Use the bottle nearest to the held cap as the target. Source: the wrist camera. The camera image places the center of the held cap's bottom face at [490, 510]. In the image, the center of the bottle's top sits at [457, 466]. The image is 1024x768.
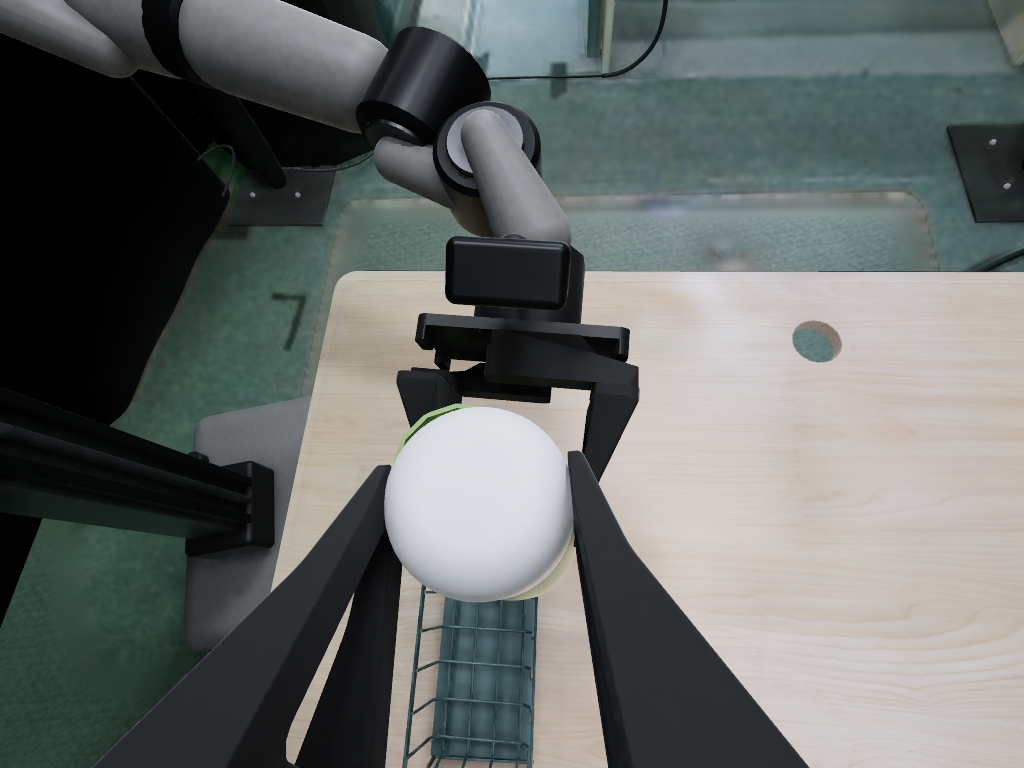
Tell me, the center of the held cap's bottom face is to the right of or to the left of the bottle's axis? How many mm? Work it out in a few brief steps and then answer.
Bottom at [490, 510], bottle at [457, 466]
Gap along the axis ≈ 5.1 mm
Pushed straight on, it lands at [493, 513]
Its miss has a component of 37.3 px right
Scale that way ≈ 3.6 px/mm
Offset = 37.3 / 3.6 = 10.4 mm
Answer: 10.4 mm right

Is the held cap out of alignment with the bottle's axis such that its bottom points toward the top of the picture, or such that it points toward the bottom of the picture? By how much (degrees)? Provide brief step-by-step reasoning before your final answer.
Bottom at [490, 510]
30 mm back along its center line: [471, 491]
If it were straight, that would be at [472, 490]
The difference has a component of 1.8 px toward the bottom of the picture
At about 4.83 px/mm, that's 1.8 / 4.83 = 0.4 mm
Its rear end leans asin(0.4 / 30) = 1° that way, so its bottom points toward the top of the picture
Answer: 1 degree up

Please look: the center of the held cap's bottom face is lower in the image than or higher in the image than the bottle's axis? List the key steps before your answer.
Bottom at [490, 510], bottle at [457, 466]
Gap along the axis ≈ 5.1 mm
Pushed straight on, it lands at [493, 513]
Its miss has a component of 47.2 px toward the bottom of the picture
Scale that way ≈ 3.66 px/mm
Offset = 47.2 / 3.66 = 12.9 mm
Answer: lower
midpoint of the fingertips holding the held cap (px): [481, 472]
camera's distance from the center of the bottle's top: 15.1 cm
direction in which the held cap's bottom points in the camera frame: [0.09, 0.35, 0.93]
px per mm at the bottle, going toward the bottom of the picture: 3.5
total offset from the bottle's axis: 16.5 mm
